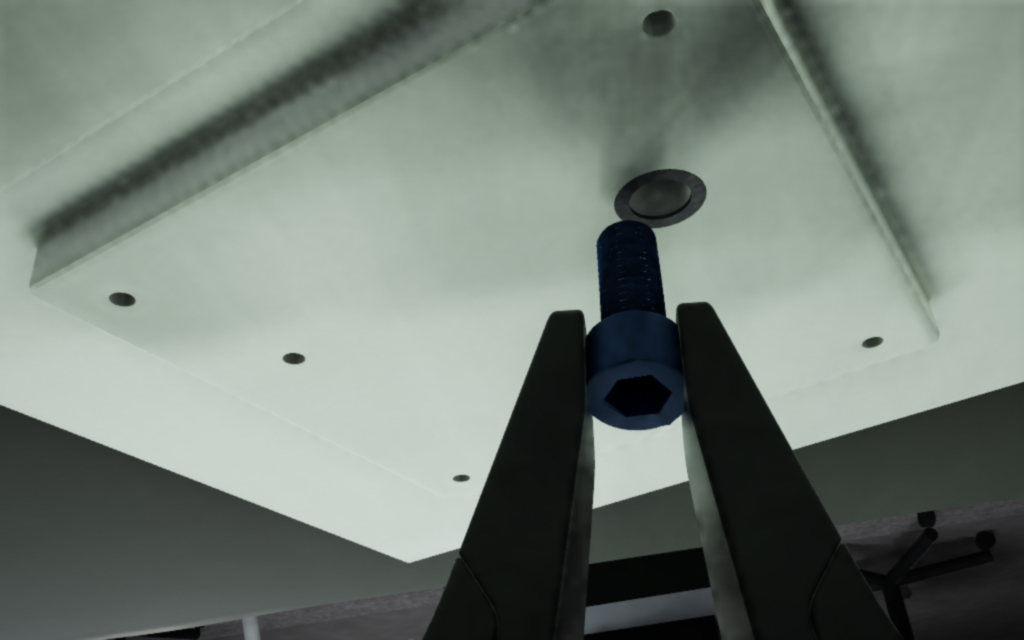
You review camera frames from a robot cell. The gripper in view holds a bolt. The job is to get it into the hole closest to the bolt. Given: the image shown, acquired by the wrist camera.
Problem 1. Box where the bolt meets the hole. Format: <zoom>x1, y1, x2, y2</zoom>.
<zoom>430, 180, 740, 490</zoom>
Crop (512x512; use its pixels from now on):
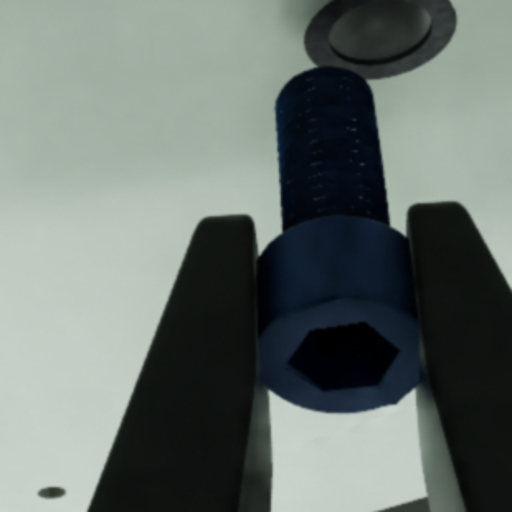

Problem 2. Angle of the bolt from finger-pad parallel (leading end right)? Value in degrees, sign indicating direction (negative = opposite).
0

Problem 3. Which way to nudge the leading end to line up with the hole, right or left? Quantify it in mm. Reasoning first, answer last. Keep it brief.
Leading end at (324, 102), hole at (380, 33)
Gap along the axis ≈ 6.1 mm
Pushed straight in, it lands at (314, 44)
Its miss has a component of 66.6 px left
Scale that way ≈ 11.82 px/mm
Offset = 66.6 / 11.82 = 5.6 mm
Answer: 5.6 mm right

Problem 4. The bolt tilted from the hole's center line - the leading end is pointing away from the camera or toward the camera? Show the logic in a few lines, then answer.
If it were straight, the bolt would be seen about 54° from end-on
It's seen about 39° from end-on
Its back end leans 54 - 39 = 15° toward the camera, so its leading end points away from the camera
Answer: away

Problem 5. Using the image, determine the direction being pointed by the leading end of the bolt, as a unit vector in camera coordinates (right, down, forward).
[0.05, -0.68, 0.73]

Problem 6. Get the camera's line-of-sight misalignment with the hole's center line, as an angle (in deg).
52

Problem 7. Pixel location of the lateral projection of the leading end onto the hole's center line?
(391, 90)

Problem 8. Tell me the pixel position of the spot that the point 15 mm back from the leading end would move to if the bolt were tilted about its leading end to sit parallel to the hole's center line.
(350, 254)

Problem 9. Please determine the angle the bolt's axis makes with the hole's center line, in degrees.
16
